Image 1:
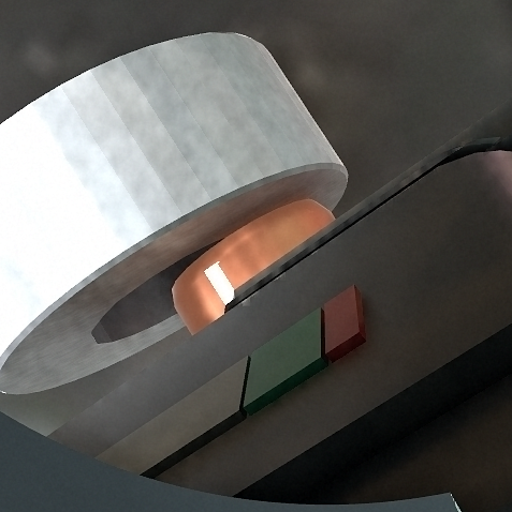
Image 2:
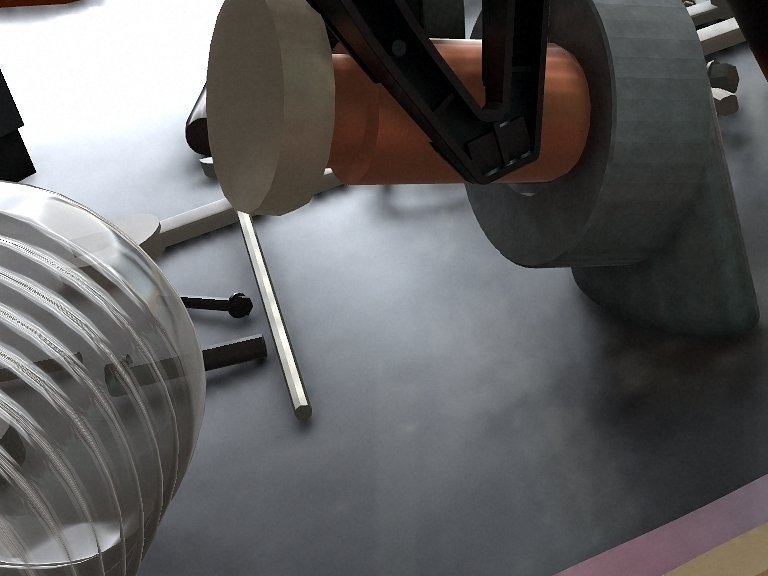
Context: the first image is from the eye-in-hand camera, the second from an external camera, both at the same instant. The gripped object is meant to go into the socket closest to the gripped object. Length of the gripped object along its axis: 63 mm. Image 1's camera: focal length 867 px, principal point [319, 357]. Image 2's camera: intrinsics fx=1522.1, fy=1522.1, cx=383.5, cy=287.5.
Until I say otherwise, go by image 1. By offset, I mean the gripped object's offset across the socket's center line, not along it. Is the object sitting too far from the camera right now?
No
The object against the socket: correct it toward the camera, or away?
away
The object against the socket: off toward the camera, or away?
toward the camera
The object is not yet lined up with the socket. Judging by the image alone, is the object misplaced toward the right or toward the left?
Toward the right
